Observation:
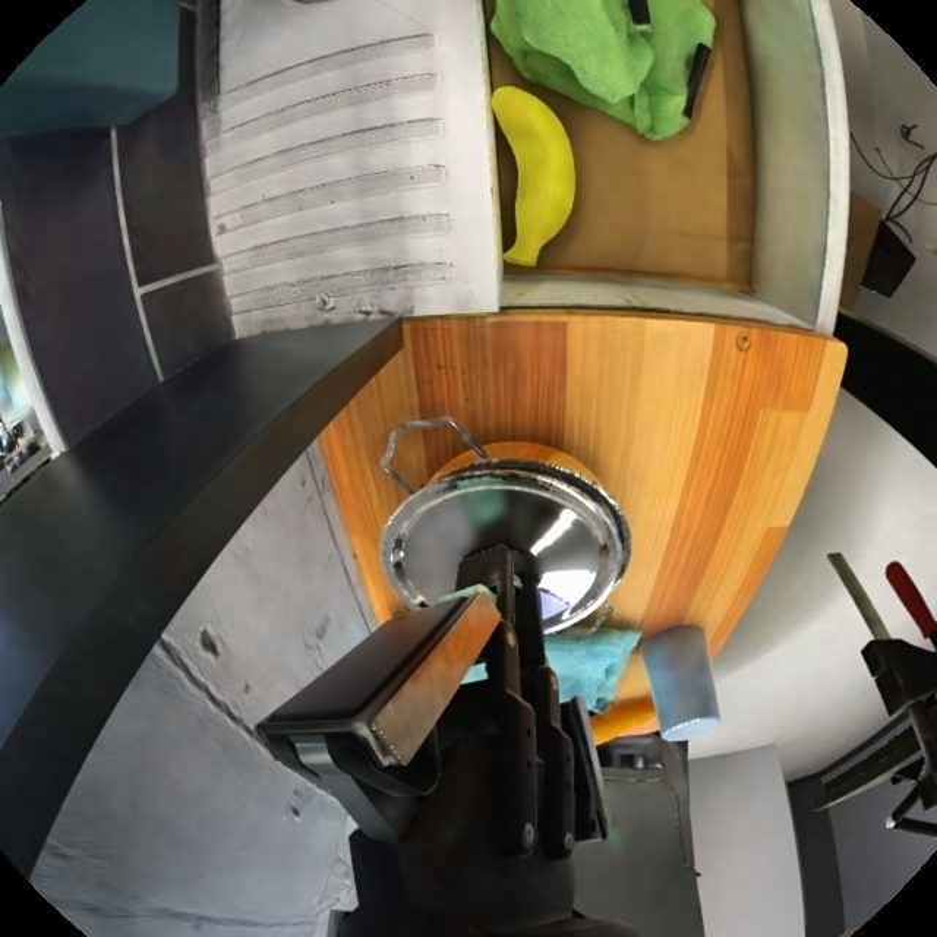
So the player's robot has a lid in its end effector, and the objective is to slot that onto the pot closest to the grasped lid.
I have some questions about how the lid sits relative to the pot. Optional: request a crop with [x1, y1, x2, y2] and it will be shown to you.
[170, 360, 630, 820]
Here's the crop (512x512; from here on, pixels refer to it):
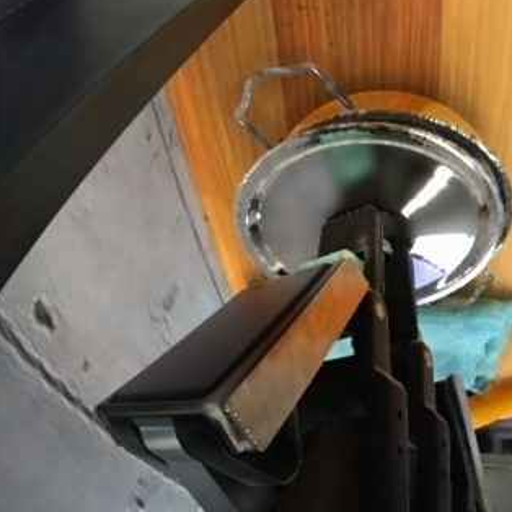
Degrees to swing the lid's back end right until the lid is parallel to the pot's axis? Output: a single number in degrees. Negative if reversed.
-1
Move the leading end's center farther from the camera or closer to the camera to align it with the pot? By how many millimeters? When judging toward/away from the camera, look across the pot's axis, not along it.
closer, 0.1 mm
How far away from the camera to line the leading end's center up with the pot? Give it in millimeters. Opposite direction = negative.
-0.1
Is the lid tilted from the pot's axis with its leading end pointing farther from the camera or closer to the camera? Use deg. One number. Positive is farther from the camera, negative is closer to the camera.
0
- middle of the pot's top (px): [382, 224]
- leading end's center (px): [368, 231]
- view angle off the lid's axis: 47 deg
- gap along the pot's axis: 3.6 mm
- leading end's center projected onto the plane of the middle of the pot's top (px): [368, 224]
